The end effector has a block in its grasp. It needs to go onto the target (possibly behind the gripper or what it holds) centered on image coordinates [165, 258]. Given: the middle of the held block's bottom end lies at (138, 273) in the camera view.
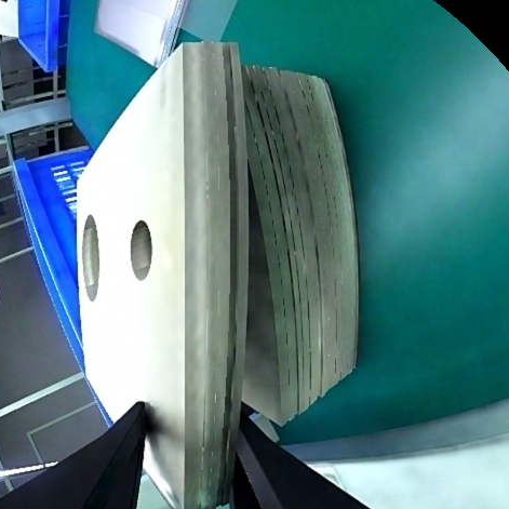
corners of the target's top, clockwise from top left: (97, 169), (221, 62), (282, 427), (145, 338)
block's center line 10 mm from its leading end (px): (119, 274)
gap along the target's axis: 26 mm
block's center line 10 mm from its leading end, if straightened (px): (120, 279)
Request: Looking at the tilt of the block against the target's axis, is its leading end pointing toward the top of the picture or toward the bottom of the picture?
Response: down
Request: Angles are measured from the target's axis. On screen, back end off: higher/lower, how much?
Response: Higher, 16°
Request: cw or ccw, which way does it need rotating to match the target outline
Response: cw
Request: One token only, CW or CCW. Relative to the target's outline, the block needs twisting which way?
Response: CW
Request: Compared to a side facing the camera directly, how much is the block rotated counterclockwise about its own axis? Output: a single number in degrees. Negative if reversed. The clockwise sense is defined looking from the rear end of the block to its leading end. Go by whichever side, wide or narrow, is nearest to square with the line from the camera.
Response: -2
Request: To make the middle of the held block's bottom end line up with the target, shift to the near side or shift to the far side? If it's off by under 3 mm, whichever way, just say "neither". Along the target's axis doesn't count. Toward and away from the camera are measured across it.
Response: far side
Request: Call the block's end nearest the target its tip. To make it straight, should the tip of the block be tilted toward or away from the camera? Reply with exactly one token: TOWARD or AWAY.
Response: TOWARD
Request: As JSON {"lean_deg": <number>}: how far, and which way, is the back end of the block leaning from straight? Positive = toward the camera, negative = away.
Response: {"lean_deg": 2}
